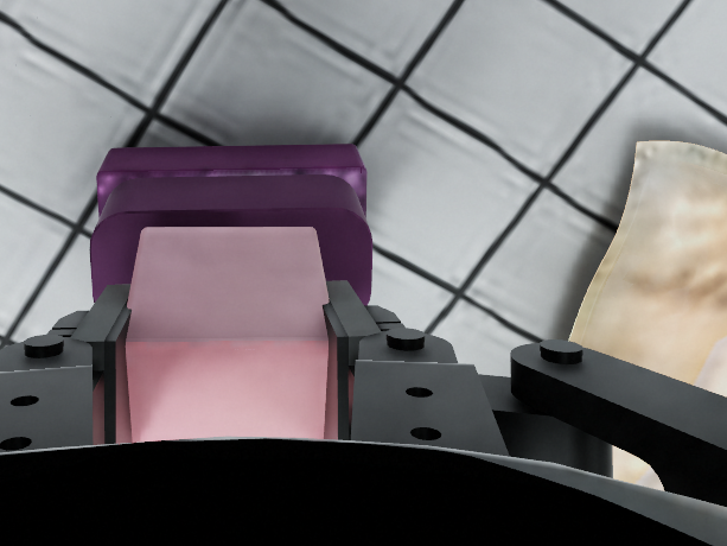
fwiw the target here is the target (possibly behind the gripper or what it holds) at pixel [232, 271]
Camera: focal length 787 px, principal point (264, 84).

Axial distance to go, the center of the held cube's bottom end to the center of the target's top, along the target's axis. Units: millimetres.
12.9 mm
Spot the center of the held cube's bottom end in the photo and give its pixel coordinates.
(228, 295)
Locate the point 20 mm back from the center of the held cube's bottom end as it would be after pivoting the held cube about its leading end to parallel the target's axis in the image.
(226, 354)
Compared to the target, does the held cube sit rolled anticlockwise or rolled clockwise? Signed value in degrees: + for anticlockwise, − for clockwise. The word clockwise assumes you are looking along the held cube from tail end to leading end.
-1
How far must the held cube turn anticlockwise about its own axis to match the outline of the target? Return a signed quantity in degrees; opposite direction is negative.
1
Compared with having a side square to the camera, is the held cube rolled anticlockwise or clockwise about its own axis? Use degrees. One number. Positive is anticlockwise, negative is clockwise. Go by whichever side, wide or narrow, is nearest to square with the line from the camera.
0
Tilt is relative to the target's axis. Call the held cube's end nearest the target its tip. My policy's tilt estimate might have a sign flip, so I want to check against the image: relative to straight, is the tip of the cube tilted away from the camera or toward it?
The tip is tilted toward the camera.
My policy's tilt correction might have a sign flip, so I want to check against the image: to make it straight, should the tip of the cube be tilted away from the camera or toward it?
The tip should be tilted away from the camera.
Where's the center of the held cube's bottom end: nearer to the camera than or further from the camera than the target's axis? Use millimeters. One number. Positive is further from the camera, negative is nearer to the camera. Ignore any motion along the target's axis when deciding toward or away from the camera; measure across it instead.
-1.6
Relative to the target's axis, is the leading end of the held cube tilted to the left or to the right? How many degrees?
left, 1°
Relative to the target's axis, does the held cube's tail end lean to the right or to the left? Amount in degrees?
right, 1°
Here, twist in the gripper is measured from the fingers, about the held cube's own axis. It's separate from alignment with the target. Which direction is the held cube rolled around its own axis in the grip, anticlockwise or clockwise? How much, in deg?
clockwise, 1°
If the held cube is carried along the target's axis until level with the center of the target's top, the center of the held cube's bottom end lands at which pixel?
(229, 264)
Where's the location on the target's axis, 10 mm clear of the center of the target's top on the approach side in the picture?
(231, 295)
